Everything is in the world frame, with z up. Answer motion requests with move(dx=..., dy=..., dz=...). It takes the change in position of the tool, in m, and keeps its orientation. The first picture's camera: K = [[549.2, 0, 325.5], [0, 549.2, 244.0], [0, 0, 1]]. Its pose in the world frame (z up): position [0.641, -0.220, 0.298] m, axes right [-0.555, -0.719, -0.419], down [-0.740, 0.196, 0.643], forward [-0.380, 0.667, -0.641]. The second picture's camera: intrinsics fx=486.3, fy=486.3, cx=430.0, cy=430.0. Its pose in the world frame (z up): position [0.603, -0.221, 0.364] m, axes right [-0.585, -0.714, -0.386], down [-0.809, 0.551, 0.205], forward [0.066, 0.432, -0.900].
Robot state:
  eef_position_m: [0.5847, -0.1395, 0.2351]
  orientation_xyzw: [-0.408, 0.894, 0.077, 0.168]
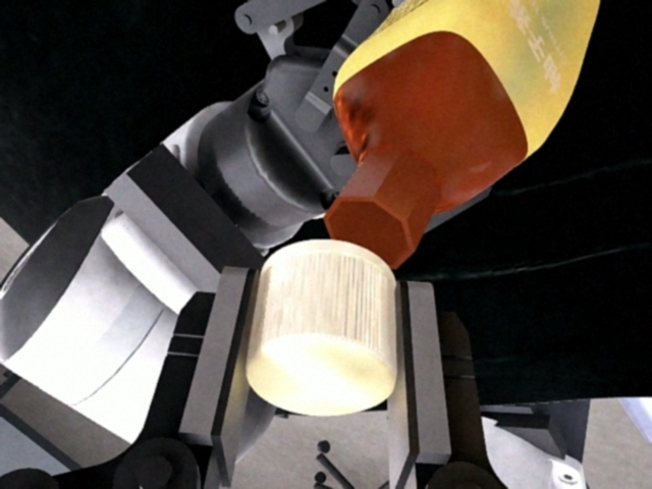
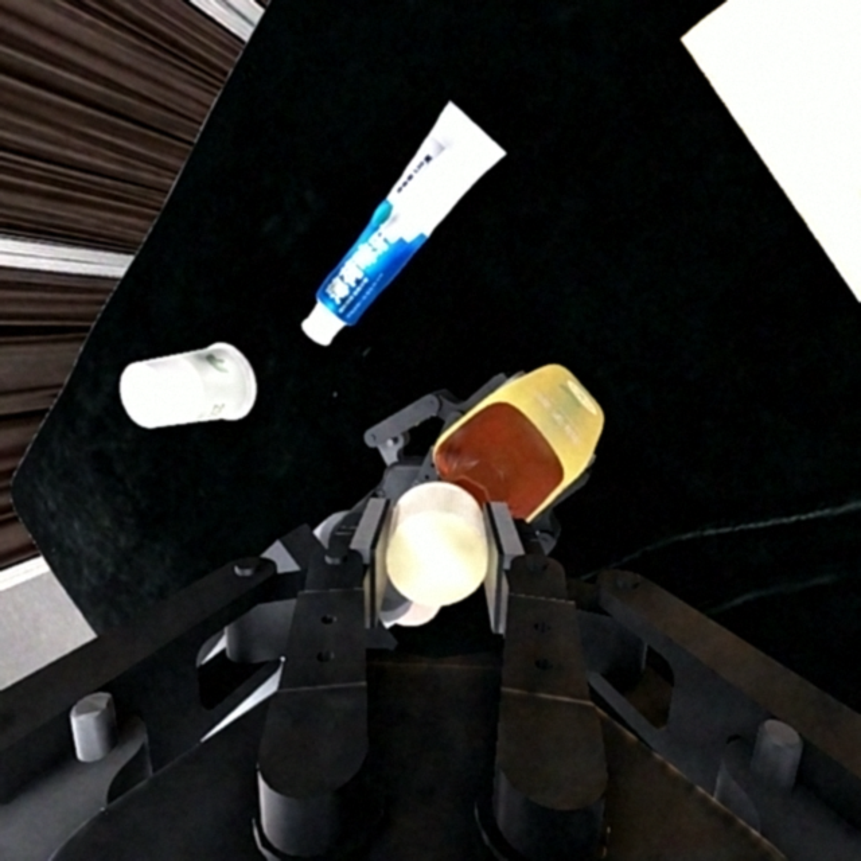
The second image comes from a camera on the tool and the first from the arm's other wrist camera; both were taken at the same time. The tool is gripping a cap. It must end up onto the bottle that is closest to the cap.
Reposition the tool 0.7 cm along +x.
move(dx=0.0070, dy=0.0000, dz=0.0000)
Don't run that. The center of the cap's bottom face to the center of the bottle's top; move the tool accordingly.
move(dx=-0.0014, dy=-0.0014, dz=-0.0189)
